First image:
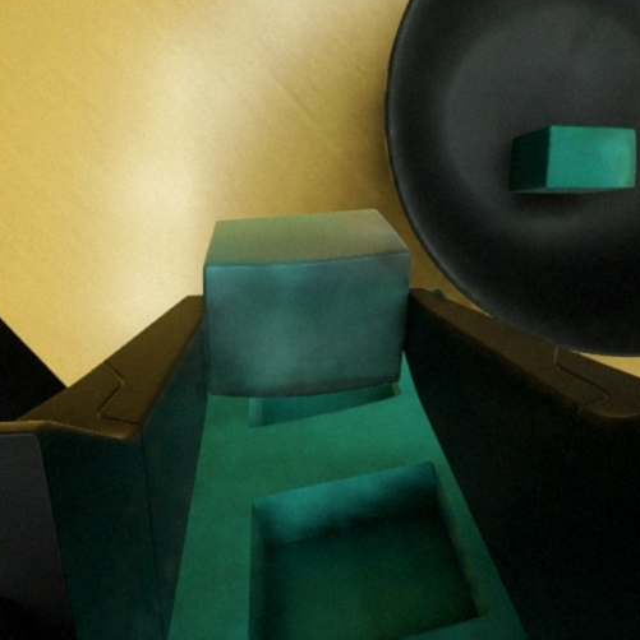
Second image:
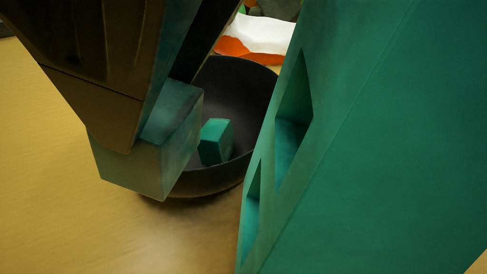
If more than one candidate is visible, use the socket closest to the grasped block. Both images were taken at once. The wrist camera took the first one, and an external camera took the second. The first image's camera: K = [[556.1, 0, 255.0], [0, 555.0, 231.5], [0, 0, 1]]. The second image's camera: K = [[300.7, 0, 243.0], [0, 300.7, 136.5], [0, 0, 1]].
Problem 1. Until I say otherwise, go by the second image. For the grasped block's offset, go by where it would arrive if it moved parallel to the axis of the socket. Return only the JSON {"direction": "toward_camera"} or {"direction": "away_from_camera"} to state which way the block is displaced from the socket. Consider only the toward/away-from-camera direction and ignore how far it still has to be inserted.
{"direction": "away_from_camera"}
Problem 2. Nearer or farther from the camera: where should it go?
nearer
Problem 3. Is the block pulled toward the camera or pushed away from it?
pushed
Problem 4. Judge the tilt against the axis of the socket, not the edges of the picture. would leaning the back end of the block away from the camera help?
no
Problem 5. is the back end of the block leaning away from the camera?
yes
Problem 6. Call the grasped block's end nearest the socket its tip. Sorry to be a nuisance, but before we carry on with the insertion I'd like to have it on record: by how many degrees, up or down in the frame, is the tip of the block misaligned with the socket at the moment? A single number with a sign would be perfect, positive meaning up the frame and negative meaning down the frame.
-6°
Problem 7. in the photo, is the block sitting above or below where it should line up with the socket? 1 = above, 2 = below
2
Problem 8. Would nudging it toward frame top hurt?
No
